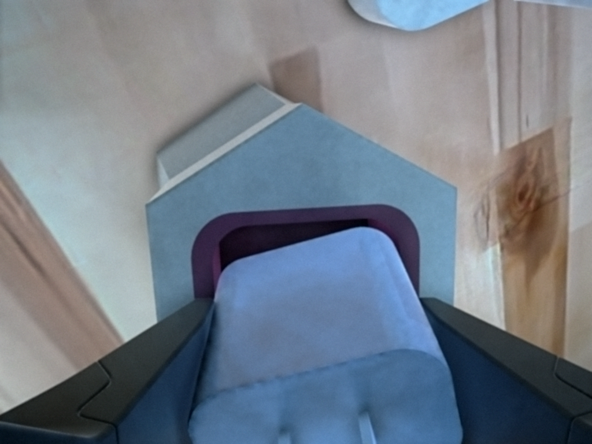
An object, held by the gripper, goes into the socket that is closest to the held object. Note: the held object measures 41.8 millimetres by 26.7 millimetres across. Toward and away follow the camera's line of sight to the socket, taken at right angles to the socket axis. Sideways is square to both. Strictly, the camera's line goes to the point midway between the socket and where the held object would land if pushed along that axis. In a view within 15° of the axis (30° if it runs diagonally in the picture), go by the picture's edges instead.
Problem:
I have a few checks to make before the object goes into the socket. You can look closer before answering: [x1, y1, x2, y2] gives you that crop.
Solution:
[150, 84, 510, 444]
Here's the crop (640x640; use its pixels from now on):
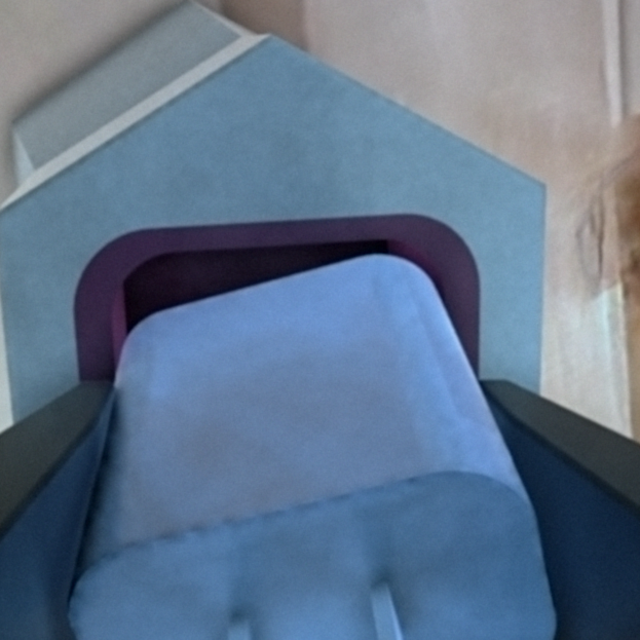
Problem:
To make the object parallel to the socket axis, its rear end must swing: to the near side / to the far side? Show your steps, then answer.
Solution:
If it were straight, the object would be seen about 22° from end-on
It's seen about 32° from end-on
Its rear end leans 32 - 22 = 10° to the far side, so its leading end points to the near side
Answer: near side
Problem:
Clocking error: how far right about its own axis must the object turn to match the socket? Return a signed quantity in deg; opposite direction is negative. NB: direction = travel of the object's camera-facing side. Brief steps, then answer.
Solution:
Across its leading end, its midline runs from [138, 410] to [445, 329]
Matched to the socket, that would run from [129, 376] to [448, 365]
So it's rolled about 15° left
Answer: +15
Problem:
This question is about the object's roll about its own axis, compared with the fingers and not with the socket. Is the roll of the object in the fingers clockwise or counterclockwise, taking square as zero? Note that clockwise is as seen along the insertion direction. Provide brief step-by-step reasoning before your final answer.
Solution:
Across its leading end, its midline runs from [138, 410] to [445, 329]
Square in the fingers, that would run from [129, 370] to [447, 370]
So it's rolled about 17° counterclockwise
Answer: counterclockwise
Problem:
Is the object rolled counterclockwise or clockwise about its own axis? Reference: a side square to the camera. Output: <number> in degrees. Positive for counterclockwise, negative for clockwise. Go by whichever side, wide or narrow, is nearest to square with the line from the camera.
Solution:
+10
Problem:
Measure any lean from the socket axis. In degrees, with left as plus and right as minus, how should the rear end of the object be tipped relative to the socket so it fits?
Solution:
-8°
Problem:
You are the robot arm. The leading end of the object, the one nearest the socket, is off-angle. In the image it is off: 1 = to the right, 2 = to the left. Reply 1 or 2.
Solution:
1
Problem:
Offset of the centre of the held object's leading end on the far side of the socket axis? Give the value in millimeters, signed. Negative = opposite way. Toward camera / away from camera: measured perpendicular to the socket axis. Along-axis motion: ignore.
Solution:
0.0
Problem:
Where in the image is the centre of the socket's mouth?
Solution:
[282, 354]
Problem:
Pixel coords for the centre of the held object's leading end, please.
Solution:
[289, 370]
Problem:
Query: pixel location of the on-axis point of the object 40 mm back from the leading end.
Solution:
[313, 601]
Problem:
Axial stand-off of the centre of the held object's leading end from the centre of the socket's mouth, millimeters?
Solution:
6.6 mm
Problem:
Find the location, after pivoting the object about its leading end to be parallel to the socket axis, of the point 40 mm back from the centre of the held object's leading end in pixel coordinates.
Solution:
[351, 525]
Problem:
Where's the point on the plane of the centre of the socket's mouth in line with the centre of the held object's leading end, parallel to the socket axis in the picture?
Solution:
[282, 354]
